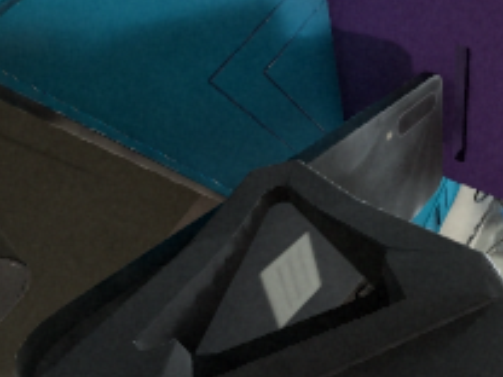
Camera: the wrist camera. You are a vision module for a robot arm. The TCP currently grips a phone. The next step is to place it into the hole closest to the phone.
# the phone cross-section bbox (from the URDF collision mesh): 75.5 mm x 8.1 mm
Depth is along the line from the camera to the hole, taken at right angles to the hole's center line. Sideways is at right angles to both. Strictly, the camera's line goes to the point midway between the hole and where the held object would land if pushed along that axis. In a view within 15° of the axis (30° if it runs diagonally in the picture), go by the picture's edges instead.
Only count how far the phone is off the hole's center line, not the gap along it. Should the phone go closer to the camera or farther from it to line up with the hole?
Closer
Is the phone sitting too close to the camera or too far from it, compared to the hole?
Too far
